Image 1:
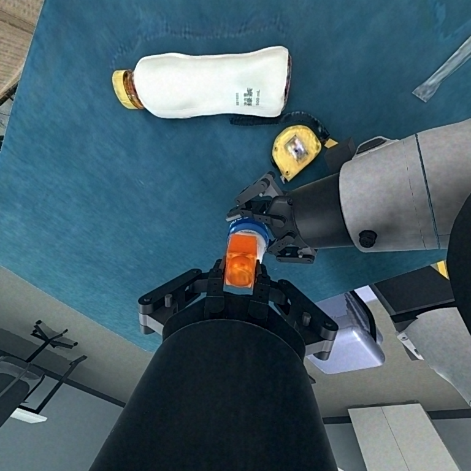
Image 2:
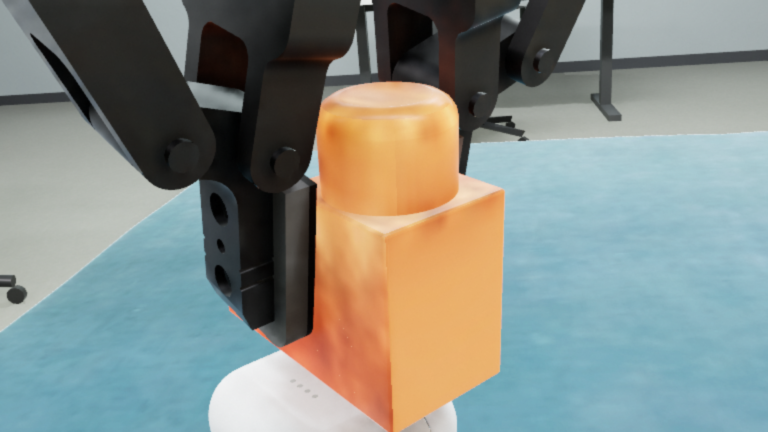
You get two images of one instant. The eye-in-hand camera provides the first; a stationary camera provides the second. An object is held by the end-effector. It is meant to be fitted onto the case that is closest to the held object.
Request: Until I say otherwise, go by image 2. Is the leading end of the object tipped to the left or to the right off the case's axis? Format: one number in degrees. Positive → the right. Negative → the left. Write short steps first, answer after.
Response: Leading end at (354, 339)
50 mm back along its center line: (340, 124)
If it were straight, that would be at (332, 120)
The difference has a component of 6.9 px to the right
At about 5.01 px/mm, that's 6.9 / 5.01 = 1.4 mm
Its rear end leans asin(1.4 / 50) = 2° that way, so its leading end points to the left
Answer: -2
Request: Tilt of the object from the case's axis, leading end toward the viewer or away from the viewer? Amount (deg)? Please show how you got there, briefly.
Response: If it were straight, the object would be seen about 62° from end-on
It's seen about 57° from end-on
Its rear end leans 62 - 57 = 5° toward the viewer, so its leading end points away from the viewer
Answer: Away, 5°
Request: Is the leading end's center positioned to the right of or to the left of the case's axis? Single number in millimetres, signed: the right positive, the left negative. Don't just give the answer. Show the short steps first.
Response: Leading end at (354, 339), case at (325, 377)
Gap along the axis ≈ 9.4 mm
Pushed straight on, it lands at (357, 376)
Its miss has a component of 32.1 px to the right
Scale that way ≈ 4.4 px/mm
Offset = 32.1 / 4.4 = 7.3 mm
Answer: 7.3
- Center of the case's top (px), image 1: (246, 255)
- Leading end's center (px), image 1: (241, 256)
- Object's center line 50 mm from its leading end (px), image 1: (238, 284)
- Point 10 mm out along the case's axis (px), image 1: (245, 260)
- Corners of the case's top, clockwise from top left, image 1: (234, 240), (261, 244), (256, 268), (232, 265)
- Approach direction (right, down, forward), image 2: [0.08, 0.94, 0.33]
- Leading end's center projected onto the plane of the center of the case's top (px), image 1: (242, 251)
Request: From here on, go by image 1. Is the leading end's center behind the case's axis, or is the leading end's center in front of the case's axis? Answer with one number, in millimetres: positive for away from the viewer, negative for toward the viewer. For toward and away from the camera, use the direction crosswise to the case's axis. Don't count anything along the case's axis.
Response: -4.8
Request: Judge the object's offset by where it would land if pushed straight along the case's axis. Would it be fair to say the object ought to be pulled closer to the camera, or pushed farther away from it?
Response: pushed
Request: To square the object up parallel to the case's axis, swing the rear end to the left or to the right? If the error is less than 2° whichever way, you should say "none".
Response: none
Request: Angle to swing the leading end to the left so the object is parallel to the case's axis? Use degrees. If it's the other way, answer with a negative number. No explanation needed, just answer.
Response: -1
